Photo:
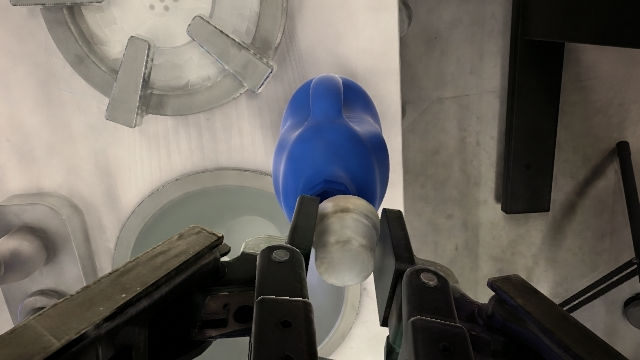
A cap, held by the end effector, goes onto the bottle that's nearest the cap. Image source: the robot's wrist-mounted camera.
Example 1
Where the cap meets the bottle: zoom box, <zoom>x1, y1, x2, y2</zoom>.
<zoom>260, 120, 430, 290</zoom>
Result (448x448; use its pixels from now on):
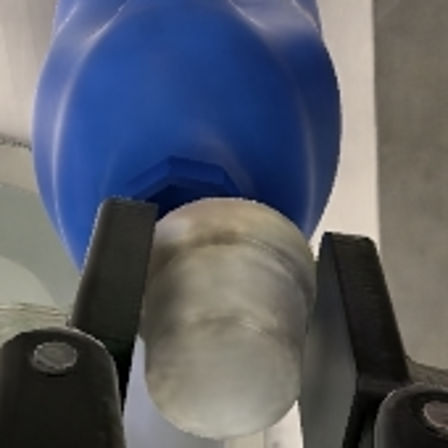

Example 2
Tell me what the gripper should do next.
Swing the cap's rear end 2° right and 9° closer to the camera, pivoting on its leading end. Move the cap 5.9 mm left and 3.3 mm closer to the camera. Then slide it straight on.

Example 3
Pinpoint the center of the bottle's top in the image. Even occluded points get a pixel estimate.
(182, 241)

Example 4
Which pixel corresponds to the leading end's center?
(225, 273)

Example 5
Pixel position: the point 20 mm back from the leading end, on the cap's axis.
(222, 362)

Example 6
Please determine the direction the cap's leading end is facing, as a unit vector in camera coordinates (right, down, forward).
[0.07, -0.47, 0.88]

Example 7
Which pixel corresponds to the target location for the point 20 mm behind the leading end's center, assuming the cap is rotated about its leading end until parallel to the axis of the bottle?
(228, 341)

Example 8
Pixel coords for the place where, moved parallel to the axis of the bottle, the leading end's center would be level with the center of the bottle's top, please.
(225, 263)
